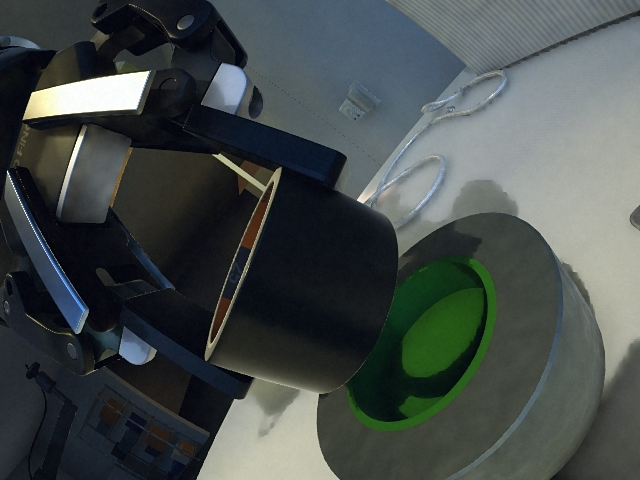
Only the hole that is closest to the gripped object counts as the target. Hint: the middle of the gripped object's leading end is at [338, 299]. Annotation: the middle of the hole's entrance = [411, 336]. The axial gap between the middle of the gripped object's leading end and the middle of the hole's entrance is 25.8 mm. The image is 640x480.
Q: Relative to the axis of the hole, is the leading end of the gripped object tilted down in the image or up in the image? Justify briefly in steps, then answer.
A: Leading end at [338, 299]
20 mm back along its center line: [261, 270]
If it were straight, that would be at [270, 251]
The difference has a component of 20.5 px down in the image
At about 4.43 px/mm, that's 20.5 / 4.43 = 4.6 mm
Its tail end leans asin(4.6 / 20) = 13° that way, so its leading end points up in the image
=> Up
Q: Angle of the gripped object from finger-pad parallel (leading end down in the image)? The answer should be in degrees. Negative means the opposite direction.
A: +1
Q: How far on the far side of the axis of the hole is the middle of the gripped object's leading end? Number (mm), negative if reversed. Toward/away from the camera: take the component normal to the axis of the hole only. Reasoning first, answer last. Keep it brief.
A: Leading end at [338, 299], hole at [411, 336]
Gap along the axis ≈ 25.8 mm
Pushed straight in, it lands at [411, 348]
Its miss has a component of 6.5 px toward the camera
Scale that way ≈ 2.04 px/mm
Offset = 6.5 / 2.04 = 3.2 mm
=> -3.2
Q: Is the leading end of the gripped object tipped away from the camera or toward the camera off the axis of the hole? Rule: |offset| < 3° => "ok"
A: Away
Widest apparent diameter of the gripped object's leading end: 191 px
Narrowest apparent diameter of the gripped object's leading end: 82 px
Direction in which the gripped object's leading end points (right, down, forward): [0.88, 0.38, 0.28]
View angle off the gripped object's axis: 66°
